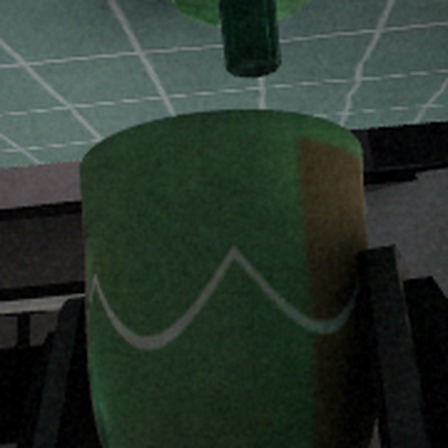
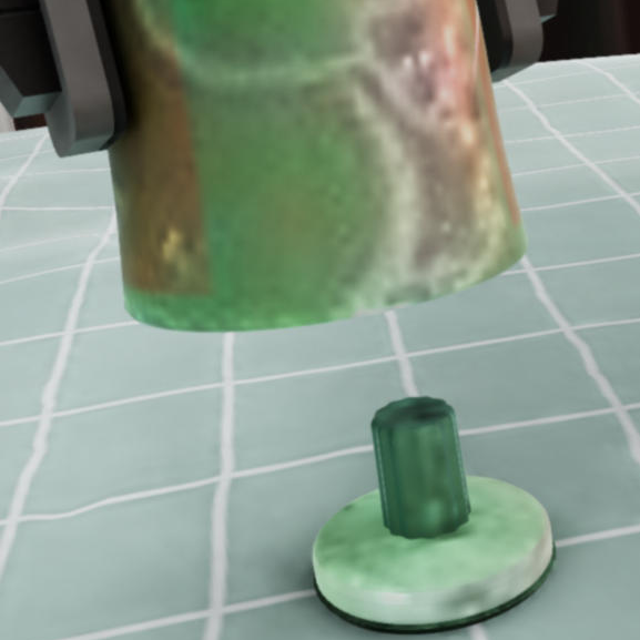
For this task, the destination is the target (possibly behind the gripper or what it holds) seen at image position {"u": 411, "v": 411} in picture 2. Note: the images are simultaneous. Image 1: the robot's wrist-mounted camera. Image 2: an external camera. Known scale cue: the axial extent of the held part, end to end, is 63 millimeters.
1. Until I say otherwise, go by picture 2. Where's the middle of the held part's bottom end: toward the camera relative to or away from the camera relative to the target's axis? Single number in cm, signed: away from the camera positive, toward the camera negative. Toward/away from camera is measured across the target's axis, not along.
0.33
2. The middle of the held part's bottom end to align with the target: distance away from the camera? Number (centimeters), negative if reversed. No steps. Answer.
-0.33
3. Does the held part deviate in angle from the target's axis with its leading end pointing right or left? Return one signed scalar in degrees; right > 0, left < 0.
0
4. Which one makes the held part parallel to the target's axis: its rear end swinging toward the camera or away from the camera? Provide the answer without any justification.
toward
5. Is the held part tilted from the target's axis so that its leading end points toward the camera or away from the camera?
toward
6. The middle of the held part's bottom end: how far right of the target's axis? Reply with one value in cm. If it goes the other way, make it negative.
-0.91
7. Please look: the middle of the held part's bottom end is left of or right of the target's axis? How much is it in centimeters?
left, 0.91 cm
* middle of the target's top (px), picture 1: (253, 70)
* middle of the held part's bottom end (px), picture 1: (222, 163)
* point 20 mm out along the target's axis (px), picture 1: (262, 152)
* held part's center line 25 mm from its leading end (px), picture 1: (231, 283)
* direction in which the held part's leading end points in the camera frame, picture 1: [-0.09, -0.89, 0.45]
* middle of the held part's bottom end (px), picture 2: (329, 276)
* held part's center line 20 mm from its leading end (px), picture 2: (307, 143)
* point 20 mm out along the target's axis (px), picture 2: (393, 289)
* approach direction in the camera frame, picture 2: [0.11, 0.91, 0.40]
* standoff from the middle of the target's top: 2.25 cm
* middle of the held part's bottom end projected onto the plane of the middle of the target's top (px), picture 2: (352, 411)
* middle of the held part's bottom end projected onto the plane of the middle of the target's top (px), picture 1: (214, 68)
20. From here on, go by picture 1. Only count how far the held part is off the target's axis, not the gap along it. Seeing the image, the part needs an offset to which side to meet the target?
The right
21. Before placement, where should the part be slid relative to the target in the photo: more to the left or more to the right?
It should be slid more to the right.
